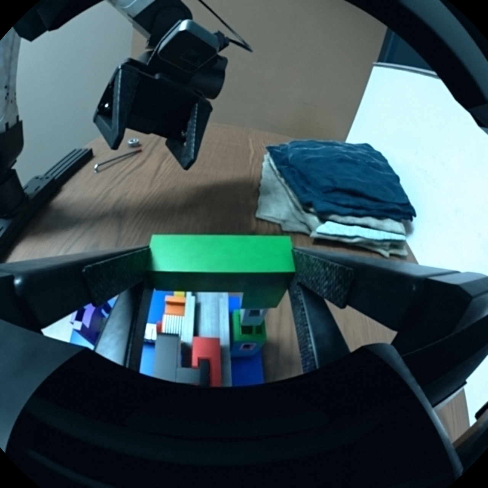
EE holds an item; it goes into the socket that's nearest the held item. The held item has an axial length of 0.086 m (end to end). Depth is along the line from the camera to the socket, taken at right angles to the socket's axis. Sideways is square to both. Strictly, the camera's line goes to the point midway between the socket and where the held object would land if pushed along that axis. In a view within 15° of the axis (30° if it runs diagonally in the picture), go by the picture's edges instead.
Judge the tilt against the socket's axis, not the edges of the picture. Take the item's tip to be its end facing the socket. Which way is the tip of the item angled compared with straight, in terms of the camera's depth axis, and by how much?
Away from the camera, 8°
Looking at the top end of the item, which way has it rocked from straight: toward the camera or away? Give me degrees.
Toward the camera, 8°
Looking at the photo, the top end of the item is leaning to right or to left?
left
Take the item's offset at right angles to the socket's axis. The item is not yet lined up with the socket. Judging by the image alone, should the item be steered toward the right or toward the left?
Toward the right
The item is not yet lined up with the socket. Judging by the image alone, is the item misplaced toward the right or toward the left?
Toward the left
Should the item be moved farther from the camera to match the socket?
No
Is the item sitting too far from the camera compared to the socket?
Yes
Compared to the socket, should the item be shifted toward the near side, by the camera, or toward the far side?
Toward the near side, 1.5 mm.
